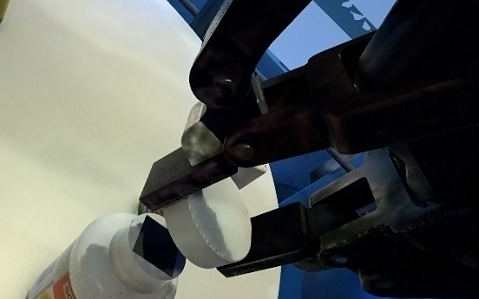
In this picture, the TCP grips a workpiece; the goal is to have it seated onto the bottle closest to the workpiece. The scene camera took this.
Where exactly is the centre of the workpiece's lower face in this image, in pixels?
(197, 217)
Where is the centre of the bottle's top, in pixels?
(158, 244)
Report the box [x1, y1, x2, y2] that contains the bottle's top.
[128, 212, 186, 280]
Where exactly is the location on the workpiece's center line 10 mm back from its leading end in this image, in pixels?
(218, 209)
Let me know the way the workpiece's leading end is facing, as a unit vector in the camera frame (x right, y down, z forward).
[-0.70, 0.41, 0.58]
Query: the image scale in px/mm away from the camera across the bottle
1.7
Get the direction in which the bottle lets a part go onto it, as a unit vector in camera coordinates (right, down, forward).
[-0.59, 0.56, 0.58]
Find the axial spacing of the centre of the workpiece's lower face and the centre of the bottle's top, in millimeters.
25.1 mm
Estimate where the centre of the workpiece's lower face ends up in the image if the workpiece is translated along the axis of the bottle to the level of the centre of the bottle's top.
(161, 243)
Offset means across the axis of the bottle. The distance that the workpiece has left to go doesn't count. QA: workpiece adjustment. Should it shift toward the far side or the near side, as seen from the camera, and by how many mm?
Near side, 1.7 mm
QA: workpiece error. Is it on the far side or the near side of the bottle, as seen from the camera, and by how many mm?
Far side, 1.7 mm
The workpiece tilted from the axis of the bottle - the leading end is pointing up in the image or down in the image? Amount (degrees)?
Up, 11°
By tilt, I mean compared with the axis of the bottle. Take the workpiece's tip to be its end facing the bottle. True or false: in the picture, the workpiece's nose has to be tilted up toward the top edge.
False
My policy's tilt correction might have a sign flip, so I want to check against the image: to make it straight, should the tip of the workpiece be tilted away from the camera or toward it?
The tip should be tilted away from the camera.
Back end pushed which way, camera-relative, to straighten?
Toward the camera.
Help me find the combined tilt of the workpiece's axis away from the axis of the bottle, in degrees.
11°
